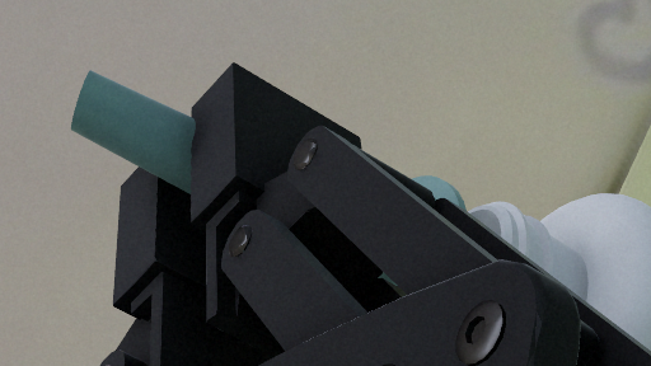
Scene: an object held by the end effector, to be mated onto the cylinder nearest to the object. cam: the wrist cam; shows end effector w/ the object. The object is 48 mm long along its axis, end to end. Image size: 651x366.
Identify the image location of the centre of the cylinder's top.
(446, 286)
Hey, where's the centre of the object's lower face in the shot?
(406, 262)
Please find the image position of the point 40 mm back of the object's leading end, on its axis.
(130, 125)
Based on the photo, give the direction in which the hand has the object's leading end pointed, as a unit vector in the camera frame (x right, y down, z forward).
[0.78, 0.45, 0.43]
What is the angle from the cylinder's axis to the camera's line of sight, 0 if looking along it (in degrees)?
67°
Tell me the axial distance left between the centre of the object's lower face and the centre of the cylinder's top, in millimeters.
5.9 mm
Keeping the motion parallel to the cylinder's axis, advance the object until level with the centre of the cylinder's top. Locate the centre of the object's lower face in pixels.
(445, 286)
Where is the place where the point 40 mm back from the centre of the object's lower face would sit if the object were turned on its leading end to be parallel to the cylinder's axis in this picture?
(123, 92)
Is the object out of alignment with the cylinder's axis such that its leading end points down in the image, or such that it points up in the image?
up
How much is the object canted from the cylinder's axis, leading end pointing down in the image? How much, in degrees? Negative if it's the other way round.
-4
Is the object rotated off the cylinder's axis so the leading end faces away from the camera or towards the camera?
away
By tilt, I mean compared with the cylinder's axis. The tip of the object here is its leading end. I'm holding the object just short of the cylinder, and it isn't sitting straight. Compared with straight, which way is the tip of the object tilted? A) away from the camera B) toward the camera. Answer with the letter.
A
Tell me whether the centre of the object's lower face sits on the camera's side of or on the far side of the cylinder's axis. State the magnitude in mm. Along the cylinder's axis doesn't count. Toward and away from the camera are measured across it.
far side, 0.2 mm
